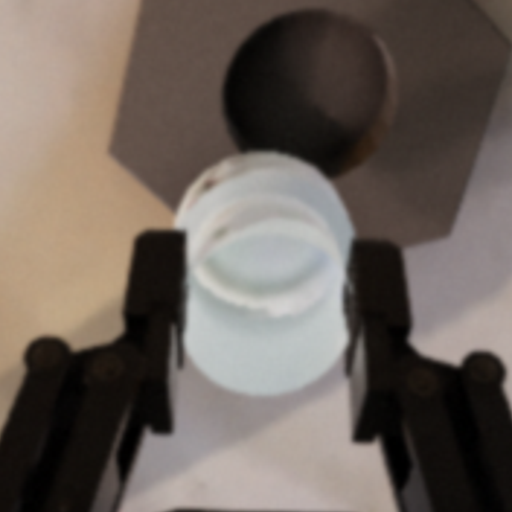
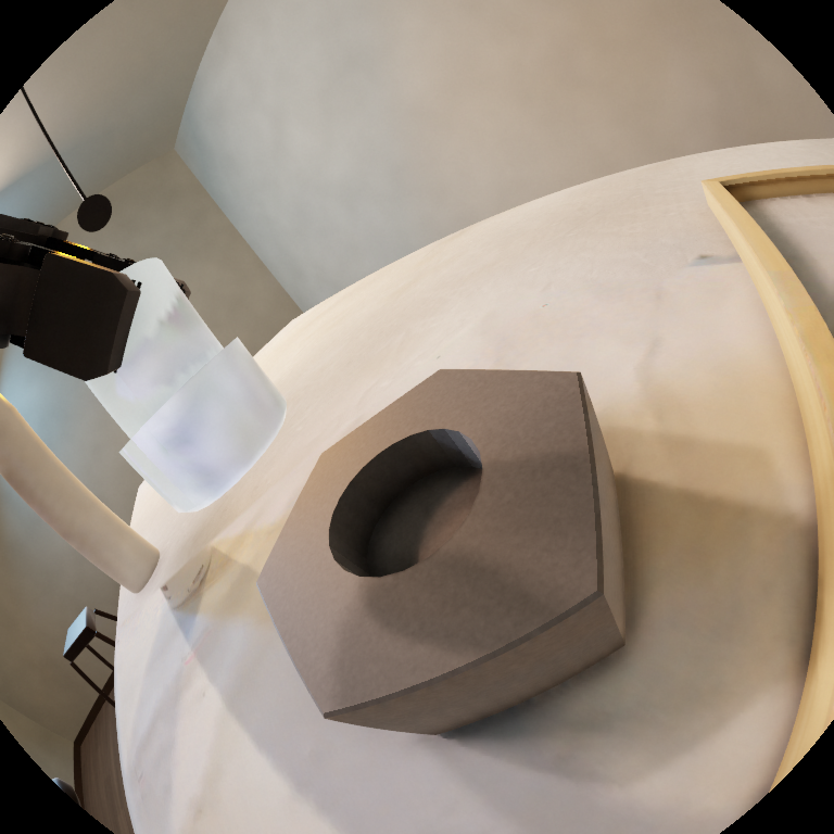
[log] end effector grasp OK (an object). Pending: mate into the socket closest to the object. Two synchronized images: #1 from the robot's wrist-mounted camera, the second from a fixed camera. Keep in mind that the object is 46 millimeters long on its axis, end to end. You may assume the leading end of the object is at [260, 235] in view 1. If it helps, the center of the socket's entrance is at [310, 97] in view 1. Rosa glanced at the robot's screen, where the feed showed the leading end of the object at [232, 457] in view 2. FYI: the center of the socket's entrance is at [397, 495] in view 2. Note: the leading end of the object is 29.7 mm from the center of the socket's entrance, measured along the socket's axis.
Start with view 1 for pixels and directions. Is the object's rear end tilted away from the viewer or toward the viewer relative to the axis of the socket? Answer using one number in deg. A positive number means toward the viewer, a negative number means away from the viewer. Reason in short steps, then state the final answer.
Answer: If it were straight, the object would be seen about 22° from end-on
It's seen about 19° from end-on
Its rear end leans 22 - 19 = 3° toward the viewer, so its leading end points away from the viewer
Final answer: +3

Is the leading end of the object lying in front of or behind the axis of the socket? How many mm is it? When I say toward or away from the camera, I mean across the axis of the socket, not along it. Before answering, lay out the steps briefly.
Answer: View 1: leading end at [260, 235], socket at [310, 97]
View 2: leading end at [232, 457], socket at [397, 495]
Let g be the gap along the axis, d the offset away from view 1's camera, and s the offset to the right in view 1
s ≈ -16.8 mm
In view 1 it looks 24.1 mm out along the axis: 0.24 g + 0.96 d + 0.16 s = 24.1
In view 2 it looks 32.7 mm out along the axis: 0.81 g - 0.05 d - 0.59 s = 32.7
Solving: g = 29.4 mm, d = 20.6 mm
Final answer: behind, 20.6 mm
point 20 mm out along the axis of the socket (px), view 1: [317, 118]
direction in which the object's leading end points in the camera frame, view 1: [0.06, -0.33, 0.94]
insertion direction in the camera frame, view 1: [0.05, -0.38, 0.92]
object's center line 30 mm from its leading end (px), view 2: [148, 360]
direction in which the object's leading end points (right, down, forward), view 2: [0.51, 0.73, 0.47]
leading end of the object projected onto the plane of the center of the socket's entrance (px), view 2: [316, 529]
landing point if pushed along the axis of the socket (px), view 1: [257, 190]

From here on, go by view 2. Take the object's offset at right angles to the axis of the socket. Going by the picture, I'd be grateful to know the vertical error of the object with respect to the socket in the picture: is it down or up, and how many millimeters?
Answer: Down, 19.6 mm

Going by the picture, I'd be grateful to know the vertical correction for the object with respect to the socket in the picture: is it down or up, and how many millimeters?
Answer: Up, 19.6 mm

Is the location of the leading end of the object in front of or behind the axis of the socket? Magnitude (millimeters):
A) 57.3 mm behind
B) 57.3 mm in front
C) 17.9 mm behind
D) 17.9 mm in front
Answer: C

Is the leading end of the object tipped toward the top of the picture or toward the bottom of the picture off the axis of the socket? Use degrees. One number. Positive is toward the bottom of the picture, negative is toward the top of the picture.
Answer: +3

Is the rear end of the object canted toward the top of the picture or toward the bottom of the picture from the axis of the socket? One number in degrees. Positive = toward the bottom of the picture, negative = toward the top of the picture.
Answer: -3
